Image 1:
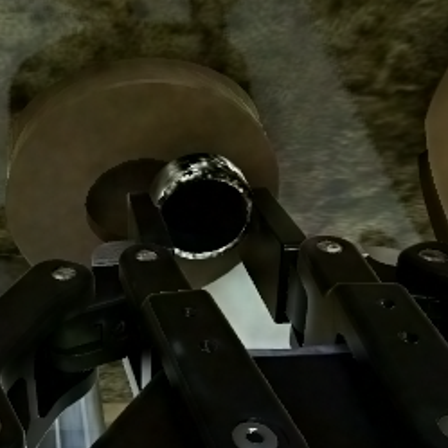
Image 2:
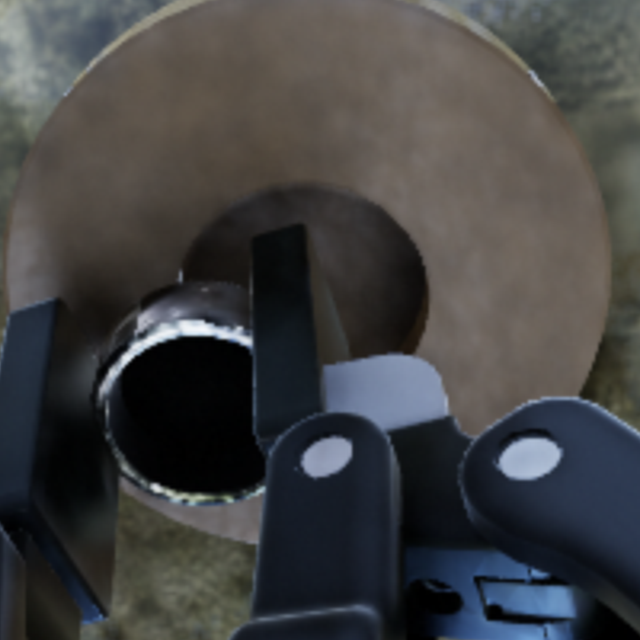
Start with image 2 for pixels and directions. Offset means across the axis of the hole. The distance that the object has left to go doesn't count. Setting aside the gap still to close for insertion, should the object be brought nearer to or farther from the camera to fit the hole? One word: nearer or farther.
nearer
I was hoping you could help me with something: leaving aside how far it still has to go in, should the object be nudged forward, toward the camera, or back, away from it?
forward
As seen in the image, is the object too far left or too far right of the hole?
Too far left
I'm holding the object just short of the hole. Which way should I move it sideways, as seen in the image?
Right.
